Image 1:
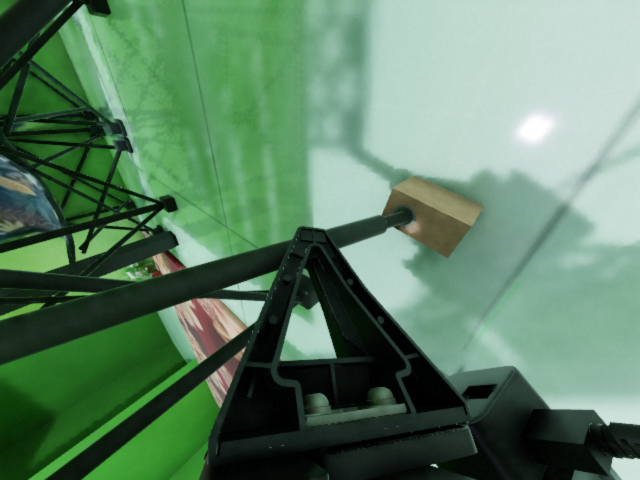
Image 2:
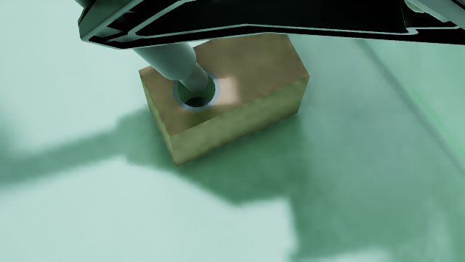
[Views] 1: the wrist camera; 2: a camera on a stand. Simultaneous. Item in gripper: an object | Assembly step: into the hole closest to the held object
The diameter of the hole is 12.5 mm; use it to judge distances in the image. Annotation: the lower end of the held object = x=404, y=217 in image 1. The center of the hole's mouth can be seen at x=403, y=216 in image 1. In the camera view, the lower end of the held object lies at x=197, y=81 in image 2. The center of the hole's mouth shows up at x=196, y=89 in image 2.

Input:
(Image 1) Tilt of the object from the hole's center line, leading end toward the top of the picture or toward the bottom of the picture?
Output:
down

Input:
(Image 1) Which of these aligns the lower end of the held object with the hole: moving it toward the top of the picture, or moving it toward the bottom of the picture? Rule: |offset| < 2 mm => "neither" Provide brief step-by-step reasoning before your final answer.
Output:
Leading end at x=404, y=217, hole at x=403, y=216
Gap along the axis ≈ 3.3 mm
Pushed straight in, it lands at x=406, y=215
Its miss has a component of 1.2 px toward the top of the picture
Scale that way ≈ 1.4 px/mm
Offset = 1.2 / 1.4 = 0.9 mm
Final answer: neither

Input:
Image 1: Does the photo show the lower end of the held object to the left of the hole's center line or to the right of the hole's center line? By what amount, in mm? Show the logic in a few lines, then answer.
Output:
Leading end at x=404, y=217, hole at x=403, y=216
Gap along the axis ≈ 3.3 mm
Pushed straight in, it lands at x=406, y=215
Its miss has a component of 2.0 px to the right
Scale that way ≈ 1.51 px/mm
Offset = 2.0 / 1.51 = 1.3 mm
Final answer: right, 1.3 mm

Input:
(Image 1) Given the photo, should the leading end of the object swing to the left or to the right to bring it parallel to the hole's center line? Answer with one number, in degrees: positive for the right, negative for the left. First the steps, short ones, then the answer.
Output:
Leading end at x=404, y=217
50 mm back along its center line: x=345, y=235
If it were straight, that would be at x=363, y=248
The difference has a component of 22.1 px to the left
At about 1.73 px/mm, that's 22.1 / 1.73 = 12.8 mm
Its back end leans asin(12.8 / 50) = 15° that way, so its leading end points to the right
Final answer: -15
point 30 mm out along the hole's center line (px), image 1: x=382, y=232
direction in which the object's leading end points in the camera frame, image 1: [0.82, -0.25, 0.51]
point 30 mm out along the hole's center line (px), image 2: x=193, y=50
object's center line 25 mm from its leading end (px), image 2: x=175, y=59
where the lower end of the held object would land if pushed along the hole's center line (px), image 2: x=197, y=84
